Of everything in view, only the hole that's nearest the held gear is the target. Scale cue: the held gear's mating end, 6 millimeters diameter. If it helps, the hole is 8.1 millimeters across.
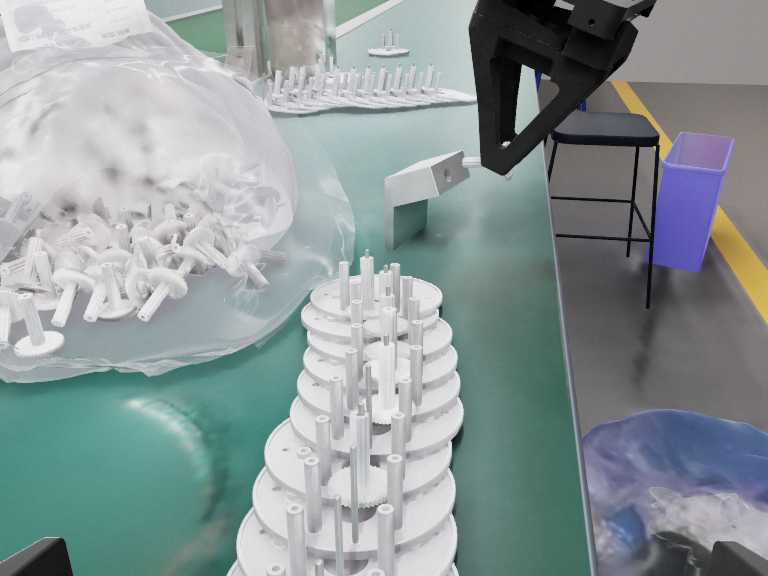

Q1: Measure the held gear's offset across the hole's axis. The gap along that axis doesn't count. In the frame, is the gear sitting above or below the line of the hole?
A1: Above

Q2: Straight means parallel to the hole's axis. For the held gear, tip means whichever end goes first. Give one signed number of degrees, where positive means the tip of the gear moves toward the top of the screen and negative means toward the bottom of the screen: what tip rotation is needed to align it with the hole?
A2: -12
